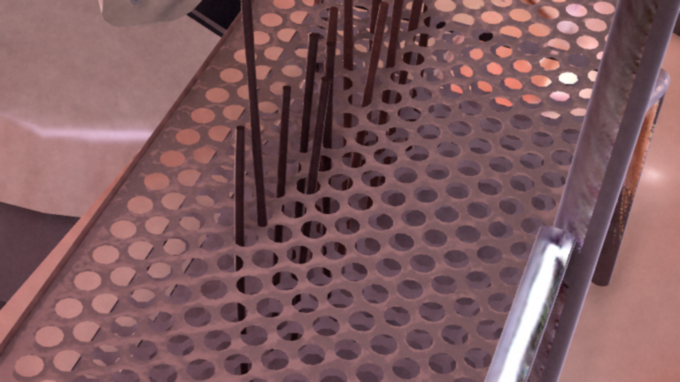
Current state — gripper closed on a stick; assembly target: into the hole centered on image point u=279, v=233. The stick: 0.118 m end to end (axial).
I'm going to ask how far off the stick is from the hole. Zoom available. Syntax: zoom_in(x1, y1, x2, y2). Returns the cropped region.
zoom_in(200, 140, 330, 270)
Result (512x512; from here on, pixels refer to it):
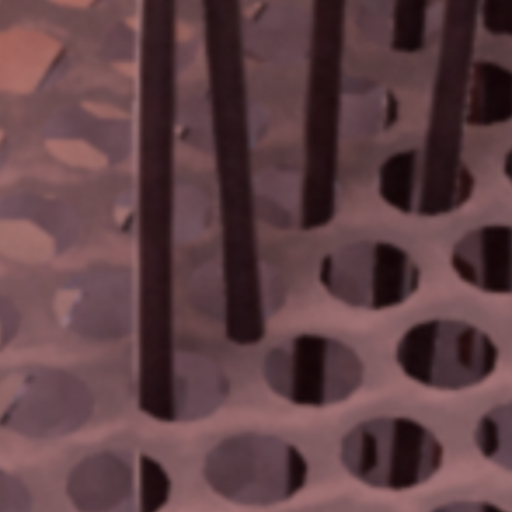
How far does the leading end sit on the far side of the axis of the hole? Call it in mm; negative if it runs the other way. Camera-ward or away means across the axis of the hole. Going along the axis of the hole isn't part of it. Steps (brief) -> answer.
Leading end at (245, 332), hole at (313, 370)
Gap along the axis ≈ 0.3 mm
Pushed straight in, it lands at (245, 335)
Its miss has a component of 32.8 px further from the camera
Scale that way ≈ 8.8 px/mm
Offset = 32.8 / 8.8 = 3.7 mm
=> 3.7
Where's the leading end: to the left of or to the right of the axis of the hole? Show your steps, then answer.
Leading end at (245, 332), hole at (313, 370)
Gap along the axis ≈ 0.3 mm
Pushed straight in, it lands at (245, 335)
Its miss has a component of 69.0 px to the left
Scale that way ≈ 12.65 px/mm
Offset = 69.0 / 12.65 = 5.5 mm
=> left
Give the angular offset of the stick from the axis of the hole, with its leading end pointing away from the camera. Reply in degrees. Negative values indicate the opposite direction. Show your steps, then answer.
If it were straight, the stick would be seen about 46° from end-on
It's seen about 51° from end-on
Its tail end leans 51 - 46 = 5° further from the camera, so its leading end points nearer to the camera
=> -5
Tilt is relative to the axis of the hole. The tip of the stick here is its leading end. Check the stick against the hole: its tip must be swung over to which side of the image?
Left
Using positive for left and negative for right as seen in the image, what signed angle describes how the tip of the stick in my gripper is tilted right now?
-5°
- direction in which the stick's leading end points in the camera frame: [0.03, 0.79, 0.61]
